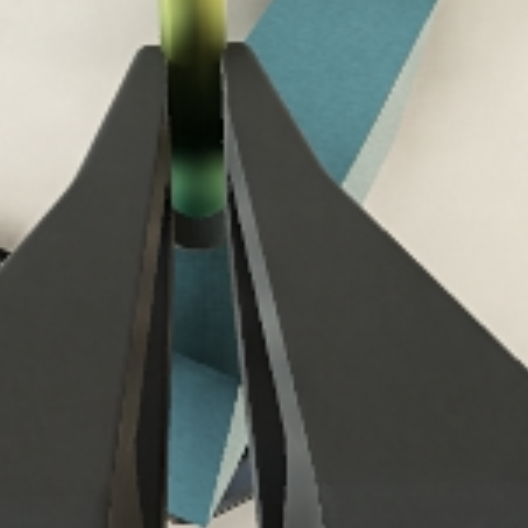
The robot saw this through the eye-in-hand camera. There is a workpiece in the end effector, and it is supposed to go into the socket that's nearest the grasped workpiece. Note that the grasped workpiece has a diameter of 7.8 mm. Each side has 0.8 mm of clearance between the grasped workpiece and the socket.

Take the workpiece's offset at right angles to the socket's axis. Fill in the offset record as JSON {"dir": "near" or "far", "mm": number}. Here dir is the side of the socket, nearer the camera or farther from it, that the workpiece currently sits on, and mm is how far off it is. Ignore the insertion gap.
{"dir": "near", "mm": 2}
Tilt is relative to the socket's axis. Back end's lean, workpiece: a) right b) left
b
